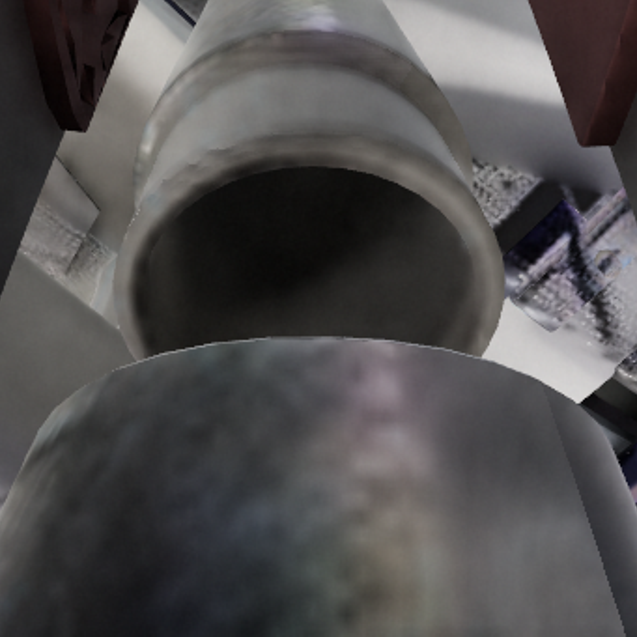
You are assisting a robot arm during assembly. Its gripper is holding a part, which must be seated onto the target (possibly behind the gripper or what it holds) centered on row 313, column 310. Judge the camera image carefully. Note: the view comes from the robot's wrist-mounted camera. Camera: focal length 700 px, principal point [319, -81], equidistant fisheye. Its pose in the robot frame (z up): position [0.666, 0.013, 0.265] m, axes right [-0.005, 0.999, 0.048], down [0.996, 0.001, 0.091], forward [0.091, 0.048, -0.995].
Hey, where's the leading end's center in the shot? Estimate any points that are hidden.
[322, 532]

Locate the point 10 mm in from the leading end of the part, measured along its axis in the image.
[320, 605]

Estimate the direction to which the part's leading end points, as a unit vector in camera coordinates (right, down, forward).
[0.02, -0.13, 0.99]

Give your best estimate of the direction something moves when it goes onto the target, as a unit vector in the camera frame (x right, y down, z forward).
[-0.05, -0.09, 0.99]

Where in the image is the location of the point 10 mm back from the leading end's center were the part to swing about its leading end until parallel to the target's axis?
[327, 604]

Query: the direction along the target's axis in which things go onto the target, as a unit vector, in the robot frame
[0.00, 0.00, -1.00]

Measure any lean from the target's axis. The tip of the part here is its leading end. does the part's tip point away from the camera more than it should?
no

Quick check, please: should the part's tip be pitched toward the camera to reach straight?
No

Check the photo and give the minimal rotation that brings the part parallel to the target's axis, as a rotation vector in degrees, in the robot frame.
[-4, -2, 0]

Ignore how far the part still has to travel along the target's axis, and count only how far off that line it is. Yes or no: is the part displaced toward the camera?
No

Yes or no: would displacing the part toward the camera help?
Yes

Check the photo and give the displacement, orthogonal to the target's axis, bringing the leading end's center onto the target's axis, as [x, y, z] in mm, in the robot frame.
[-10.0, -0.1, 0.0]

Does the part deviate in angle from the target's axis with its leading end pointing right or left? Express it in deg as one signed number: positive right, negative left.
+3.9

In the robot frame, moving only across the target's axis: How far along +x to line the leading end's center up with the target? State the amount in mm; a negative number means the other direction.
-10
